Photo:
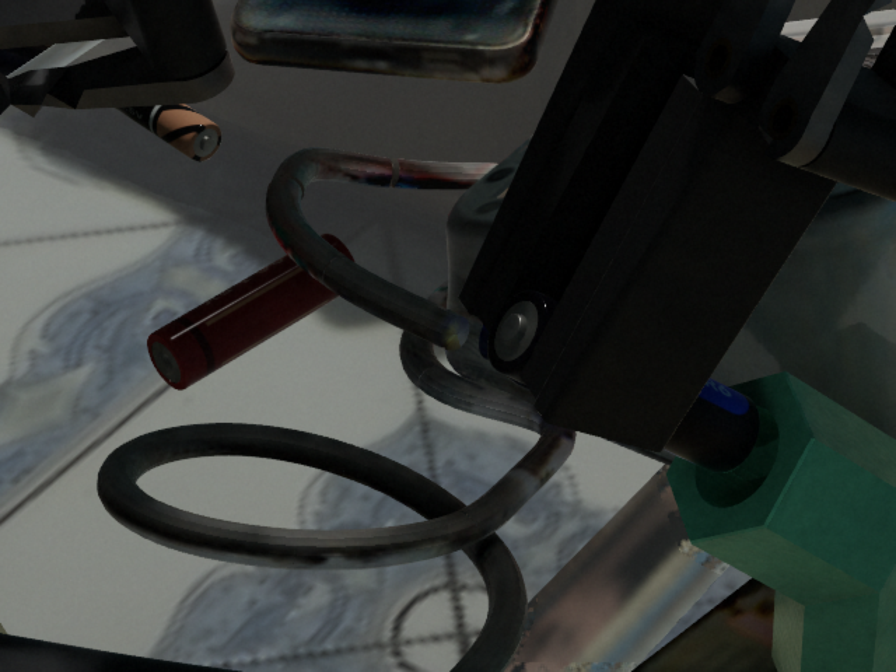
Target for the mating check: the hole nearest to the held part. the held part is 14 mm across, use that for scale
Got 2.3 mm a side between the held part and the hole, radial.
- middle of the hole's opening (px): (736,456)
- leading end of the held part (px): (731,435)
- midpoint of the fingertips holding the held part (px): (565,358)
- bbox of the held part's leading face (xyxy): [701, 395, 762, 474]
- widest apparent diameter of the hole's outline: 111 px
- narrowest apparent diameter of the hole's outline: 72 px
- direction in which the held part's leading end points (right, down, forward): [0.75, 0.36, 0.55]
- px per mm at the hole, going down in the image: 6.0
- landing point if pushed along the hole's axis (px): (741,441)

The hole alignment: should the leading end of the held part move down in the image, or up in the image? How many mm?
down, 2.6 mm

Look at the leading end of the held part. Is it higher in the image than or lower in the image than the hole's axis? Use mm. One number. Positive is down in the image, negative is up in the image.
-2.6
